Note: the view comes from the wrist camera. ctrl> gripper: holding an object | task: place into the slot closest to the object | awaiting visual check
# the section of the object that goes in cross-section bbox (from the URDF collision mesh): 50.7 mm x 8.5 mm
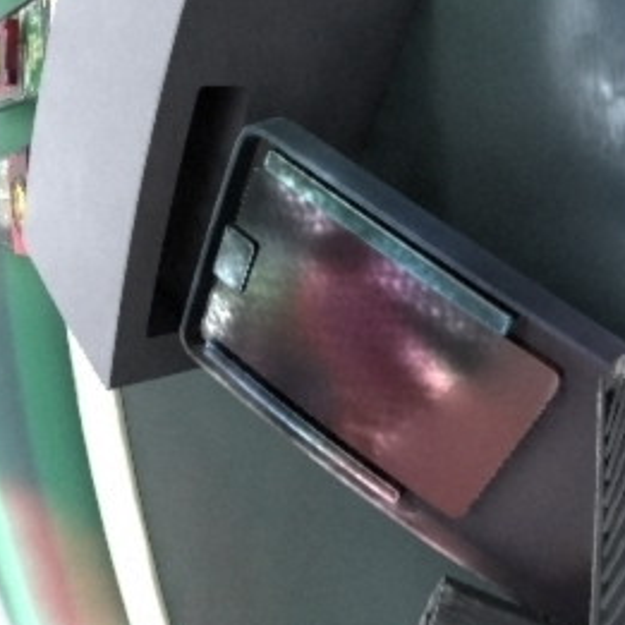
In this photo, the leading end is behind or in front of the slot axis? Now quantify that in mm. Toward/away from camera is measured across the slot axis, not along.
0 mm

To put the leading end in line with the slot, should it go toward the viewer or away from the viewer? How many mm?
0 mm

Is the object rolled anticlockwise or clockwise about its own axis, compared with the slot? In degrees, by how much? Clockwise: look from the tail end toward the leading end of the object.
1.7° anticlockwise

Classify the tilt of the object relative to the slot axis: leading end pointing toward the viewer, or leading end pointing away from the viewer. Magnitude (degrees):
15.4° toward

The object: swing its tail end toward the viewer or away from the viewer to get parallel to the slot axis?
toward

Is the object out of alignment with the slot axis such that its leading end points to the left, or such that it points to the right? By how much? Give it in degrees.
7.9° left

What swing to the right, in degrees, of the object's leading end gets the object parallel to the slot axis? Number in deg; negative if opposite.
7.9

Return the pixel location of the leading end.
(218,234)

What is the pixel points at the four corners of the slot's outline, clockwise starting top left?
(199,85), (253,87), (191,329), (145,338)

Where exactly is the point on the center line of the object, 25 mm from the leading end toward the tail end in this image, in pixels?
(327,320)

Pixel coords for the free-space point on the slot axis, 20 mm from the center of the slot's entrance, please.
(250,287)

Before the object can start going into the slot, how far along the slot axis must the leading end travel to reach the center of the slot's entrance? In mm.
7 mm

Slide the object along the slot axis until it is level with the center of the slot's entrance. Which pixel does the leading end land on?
(200,214)

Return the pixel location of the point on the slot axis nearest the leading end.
(210,242)
